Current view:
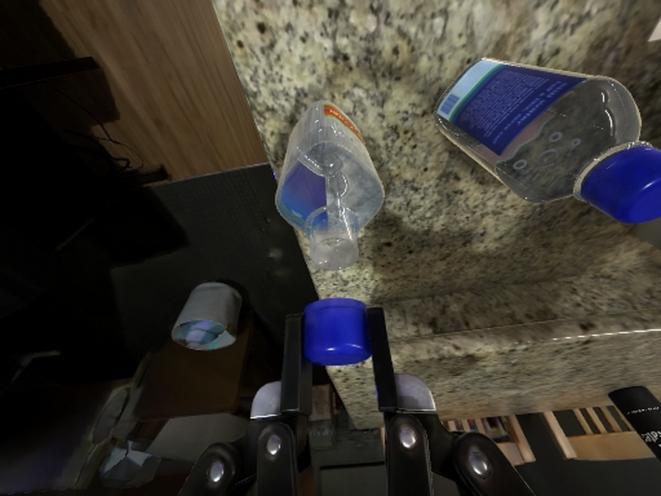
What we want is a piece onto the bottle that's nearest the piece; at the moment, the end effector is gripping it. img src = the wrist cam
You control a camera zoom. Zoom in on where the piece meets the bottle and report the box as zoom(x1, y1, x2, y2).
zoom(210, 180, 440, 410)
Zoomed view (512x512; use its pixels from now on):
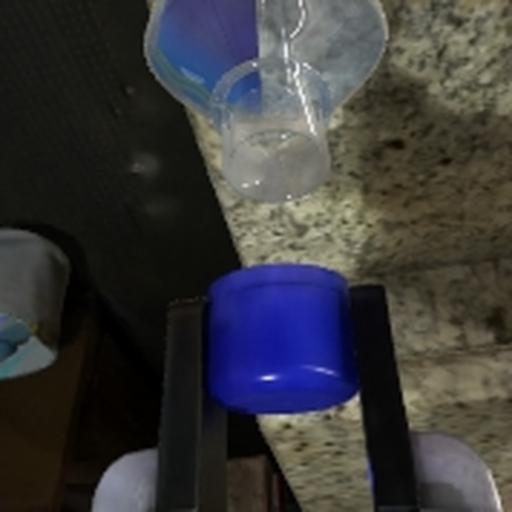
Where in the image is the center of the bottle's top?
[276, 166]
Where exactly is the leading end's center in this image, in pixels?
[278, 291]
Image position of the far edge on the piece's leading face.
[280, 314]
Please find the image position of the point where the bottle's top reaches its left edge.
[221, 170]
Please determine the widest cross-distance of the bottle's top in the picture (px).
109 px
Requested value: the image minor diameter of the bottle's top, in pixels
77 px
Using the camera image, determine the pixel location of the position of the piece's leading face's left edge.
[208, 295]
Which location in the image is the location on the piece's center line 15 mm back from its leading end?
[282, 363]
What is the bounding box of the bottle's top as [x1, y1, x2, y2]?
[222, 125, 330, 202]
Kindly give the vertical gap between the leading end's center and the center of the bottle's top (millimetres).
24.0 mm
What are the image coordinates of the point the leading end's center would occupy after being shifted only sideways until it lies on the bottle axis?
[283, 251]
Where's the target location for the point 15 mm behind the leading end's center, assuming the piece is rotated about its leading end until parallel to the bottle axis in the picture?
[283, 358]
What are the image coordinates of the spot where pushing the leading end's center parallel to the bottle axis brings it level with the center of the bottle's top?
[272, 207]
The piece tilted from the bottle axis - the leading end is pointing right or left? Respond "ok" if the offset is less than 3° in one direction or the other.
ok
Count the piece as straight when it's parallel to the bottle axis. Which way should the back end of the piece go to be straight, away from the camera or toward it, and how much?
Toward the camera, 12 degrees.
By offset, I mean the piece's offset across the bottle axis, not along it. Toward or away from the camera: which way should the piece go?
Toward the camera
